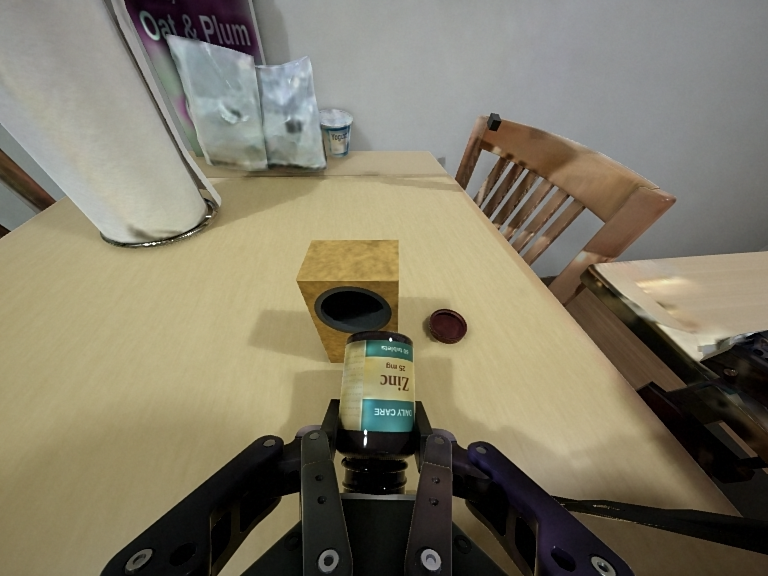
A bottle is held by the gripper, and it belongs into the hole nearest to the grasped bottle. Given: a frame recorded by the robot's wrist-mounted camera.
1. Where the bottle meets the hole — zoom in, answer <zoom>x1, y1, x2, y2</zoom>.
<zoom>250, 216, 610, 576</zoom>
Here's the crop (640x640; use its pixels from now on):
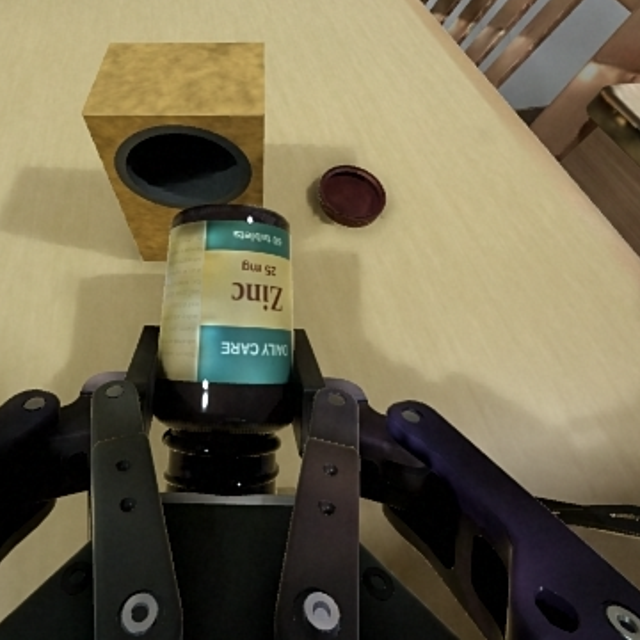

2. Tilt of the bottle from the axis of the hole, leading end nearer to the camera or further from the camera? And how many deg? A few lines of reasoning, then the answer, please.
If it were straight, the bottle would be seen about 59° from end-on
It's seen about 74° from end-on
Its tail end leans 74 - 59 = 15° further from the camera, so its leading end points nearer to the camera
Final answer: Nearer, 15°

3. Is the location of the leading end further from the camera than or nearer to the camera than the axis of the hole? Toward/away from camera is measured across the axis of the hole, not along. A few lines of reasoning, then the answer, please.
Leading end at [231, 219], hole at [183, 172]
Gap along the axis ≈ 17.6 mm
Pushed straight in, it lands at [233, 183]
Its miss has a component of 6.2 px further from the camera
Scale that way ≈ 1.42 px/mm
Offset = 6.2 / 1.42 = 4.4 mm
Final answer: Further
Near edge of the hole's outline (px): [184, 133]
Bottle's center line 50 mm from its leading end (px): [225, 361]
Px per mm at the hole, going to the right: 2.4
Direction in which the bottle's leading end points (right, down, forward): [0.03, -0.88, 0.47]
